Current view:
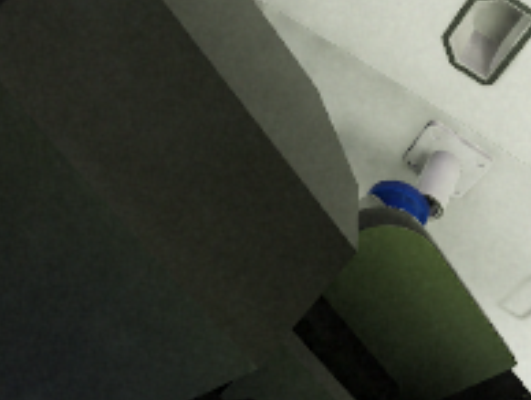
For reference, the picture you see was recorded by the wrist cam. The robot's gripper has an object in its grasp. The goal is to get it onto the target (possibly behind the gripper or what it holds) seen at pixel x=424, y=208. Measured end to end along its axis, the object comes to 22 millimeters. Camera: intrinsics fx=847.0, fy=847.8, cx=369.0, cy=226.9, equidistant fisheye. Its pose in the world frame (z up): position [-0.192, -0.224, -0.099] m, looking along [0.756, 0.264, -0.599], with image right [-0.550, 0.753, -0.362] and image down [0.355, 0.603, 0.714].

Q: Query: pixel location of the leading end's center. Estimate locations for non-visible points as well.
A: (399, 203)
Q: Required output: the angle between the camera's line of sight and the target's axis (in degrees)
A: 50.4
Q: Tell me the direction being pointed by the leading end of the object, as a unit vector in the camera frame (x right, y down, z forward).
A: [0.32, -0.68, 0.66]
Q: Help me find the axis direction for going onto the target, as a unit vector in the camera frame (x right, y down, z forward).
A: [0.36, -0.71, 0.60]
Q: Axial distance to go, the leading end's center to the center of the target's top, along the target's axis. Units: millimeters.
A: 5.7 mm
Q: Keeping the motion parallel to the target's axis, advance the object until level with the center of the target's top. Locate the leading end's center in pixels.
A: (408, 185)
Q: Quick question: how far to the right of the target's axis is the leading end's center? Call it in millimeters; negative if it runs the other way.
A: -5.6
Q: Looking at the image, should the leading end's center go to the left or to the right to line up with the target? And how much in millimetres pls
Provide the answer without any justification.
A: 5.6 mm right
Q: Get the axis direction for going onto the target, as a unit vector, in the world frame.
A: [0.00, 0.00, -1.00]
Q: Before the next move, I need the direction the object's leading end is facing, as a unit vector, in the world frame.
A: [0.08, 0.01, -1.00]
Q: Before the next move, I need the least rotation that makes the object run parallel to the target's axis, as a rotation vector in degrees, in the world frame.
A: [0, 4, 0]
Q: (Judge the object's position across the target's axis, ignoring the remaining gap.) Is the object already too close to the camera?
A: Yes
